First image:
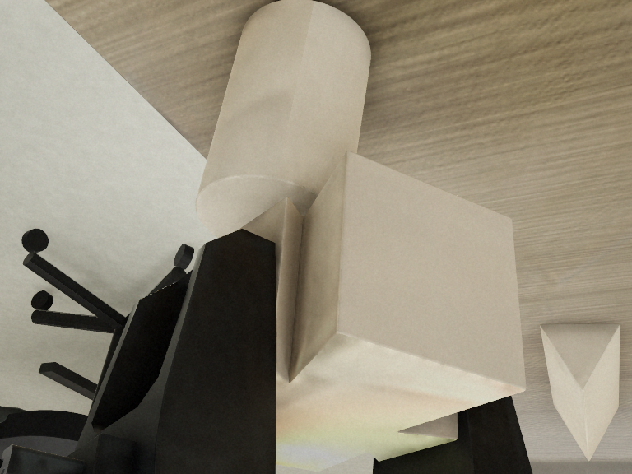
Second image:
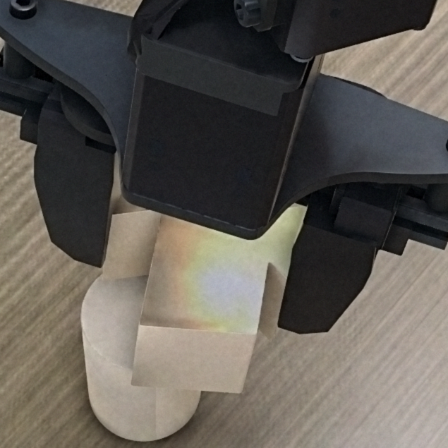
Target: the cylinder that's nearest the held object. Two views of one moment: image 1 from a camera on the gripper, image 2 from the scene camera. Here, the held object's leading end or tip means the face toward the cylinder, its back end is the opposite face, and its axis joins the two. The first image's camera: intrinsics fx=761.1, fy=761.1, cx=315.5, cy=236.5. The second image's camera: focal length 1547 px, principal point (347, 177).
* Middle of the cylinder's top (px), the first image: (269, 221)
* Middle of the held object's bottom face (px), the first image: (339, 266)
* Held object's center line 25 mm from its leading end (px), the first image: (332, 395)
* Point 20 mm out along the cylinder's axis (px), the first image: (250, 314)
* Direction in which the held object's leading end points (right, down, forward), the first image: [0.06, -0.85, 0.53]
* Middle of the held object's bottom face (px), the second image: (200, 276)
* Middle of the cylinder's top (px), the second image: (143, 313)
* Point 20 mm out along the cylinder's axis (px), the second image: (142, 275)
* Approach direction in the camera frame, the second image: [-0.10, 0.51, 0.86]
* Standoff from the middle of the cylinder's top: 8 mm
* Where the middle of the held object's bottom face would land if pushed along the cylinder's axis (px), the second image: (200, 291)
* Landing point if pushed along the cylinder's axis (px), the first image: (345, 229)

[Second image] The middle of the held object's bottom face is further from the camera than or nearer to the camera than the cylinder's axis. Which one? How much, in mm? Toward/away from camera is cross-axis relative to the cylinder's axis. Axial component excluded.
Further, 6 mm

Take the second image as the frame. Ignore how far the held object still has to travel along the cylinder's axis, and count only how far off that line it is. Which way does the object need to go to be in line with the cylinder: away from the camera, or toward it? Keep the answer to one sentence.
It needs to go toward the camera.

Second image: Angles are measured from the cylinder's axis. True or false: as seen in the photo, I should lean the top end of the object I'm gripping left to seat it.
True

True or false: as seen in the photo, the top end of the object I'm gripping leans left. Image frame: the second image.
False

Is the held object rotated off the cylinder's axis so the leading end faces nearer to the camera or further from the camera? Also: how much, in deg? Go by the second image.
Nearer, 2°
